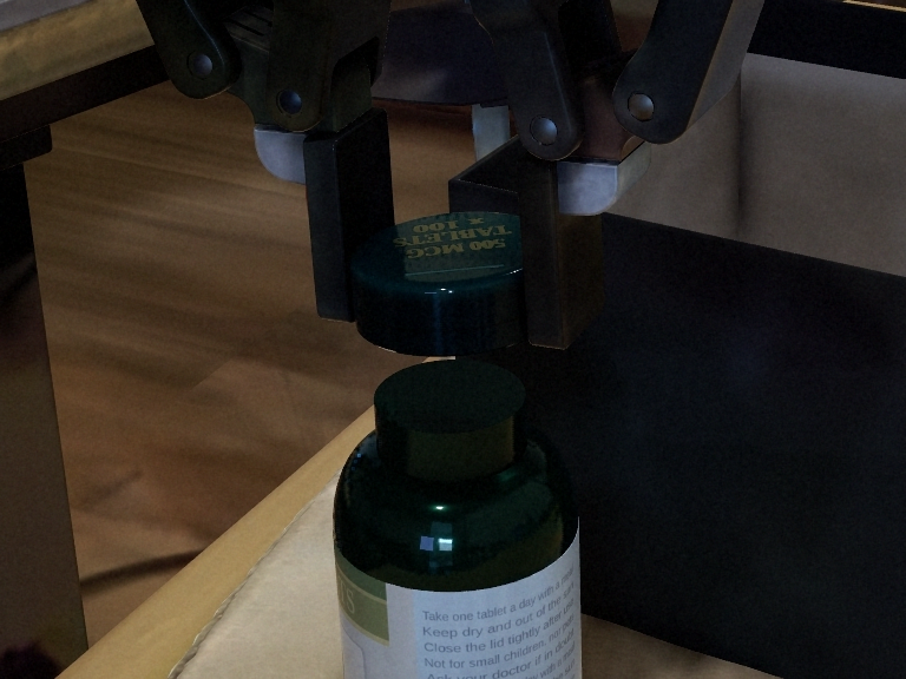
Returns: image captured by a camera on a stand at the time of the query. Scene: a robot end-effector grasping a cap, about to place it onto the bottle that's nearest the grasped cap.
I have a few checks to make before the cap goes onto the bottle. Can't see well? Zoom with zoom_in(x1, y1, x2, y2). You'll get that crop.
zoom_in(270, 130, 730, 590)
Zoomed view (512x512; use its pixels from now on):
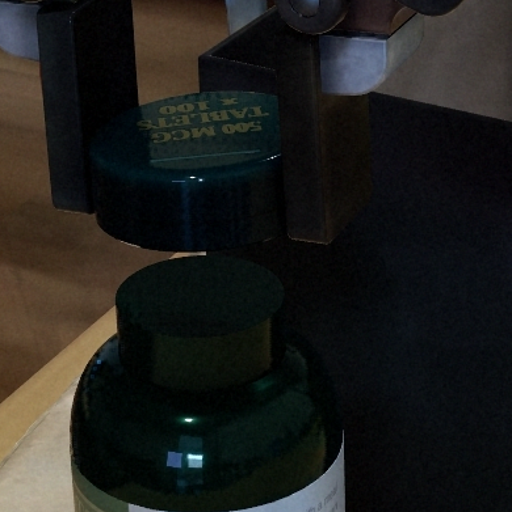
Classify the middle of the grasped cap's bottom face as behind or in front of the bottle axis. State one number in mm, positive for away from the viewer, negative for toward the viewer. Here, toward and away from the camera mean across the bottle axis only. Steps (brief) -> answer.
Lower end at [211, 206], bottle at [199, 295]
Gap along the axis ≈ 24.2 mm
Pushed straight on, it lands at [216, 328]
Its miss has a component of 33.9 px toward the viewer
Scale that way ≈ 2.77 px/mm
Offset = 33.9 / 2.77 = 12.2 mm
Final answer: -12.2
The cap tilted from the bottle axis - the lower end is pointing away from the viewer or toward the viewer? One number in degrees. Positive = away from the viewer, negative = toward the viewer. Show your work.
Lower end at [211, 206]
10 mm back along its center line: [205, 152]
If it were straight, that would be at [208, 153]
The difference has a component of 2.1 px away from the viewer
At about 2.59 px/mm, that's 2.1 / 2.59 = 0.8 mm
Its top leans asin(0.8 / 10) = 5° that way, so its lower end points toward the viewer
Final answer: -5
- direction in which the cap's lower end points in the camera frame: [0.09, 0.91, 0.39]
